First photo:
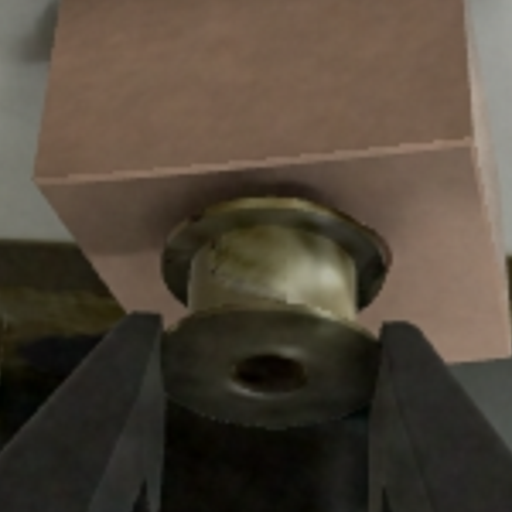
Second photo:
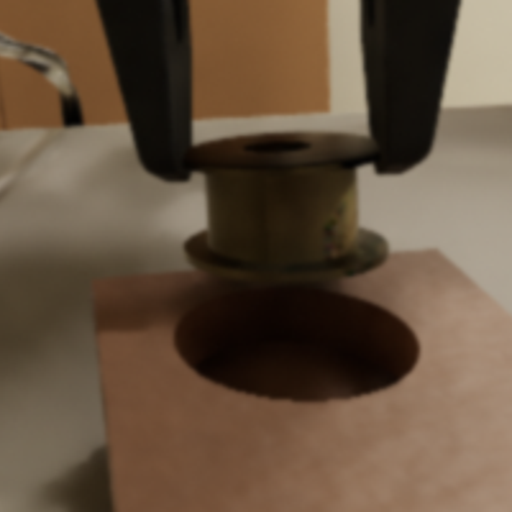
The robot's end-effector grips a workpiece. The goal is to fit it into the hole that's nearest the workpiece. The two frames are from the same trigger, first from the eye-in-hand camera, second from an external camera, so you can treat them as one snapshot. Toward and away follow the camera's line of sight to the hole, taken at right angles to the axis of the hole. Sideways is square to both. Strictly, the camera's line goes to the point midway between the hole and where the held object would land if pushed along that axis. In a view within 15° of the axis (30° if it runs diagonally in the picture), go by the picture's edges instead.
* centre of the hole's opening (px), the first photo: (278,261)
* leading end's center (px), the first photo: (273,265)
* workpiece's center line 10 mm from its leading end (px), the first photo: (270,358)
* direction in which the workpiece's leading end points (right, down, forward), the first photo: [0.02, -0.65, 0.76]
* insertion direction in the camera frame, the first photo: [0.02, -0.74, 0.67]
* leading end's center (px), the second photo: (281,252)
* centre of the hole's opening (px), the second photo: (289,337)
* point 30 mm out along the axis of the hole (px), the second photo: (278,44)
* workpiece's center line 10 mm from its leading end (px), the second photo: (277,162)
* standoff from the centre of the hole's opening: 5.3 mm
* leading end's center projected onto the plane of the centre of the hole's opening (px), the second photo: (283,295)
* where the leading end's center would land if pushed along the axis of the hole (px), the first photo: (275,215)
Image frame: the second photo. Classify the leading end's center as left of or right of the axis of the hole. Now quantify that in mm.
left, 0.4 mm
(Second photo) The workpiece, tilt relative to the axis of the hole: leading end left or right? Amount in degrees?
0 degrees
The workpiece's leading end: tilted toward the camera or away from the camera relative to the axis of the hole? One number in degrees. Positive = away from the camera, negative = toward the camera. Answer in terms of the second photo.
-7
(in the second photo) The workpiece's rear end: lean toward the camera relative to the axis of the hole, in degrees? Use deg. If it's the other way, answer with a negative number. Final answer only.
-7
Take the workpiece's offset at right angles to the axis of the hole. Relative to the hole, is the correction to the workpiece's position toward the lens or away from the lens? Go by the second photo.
Toward the lens
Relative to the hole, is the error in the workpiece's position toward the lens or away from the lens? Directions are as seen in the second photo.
Away from the lens
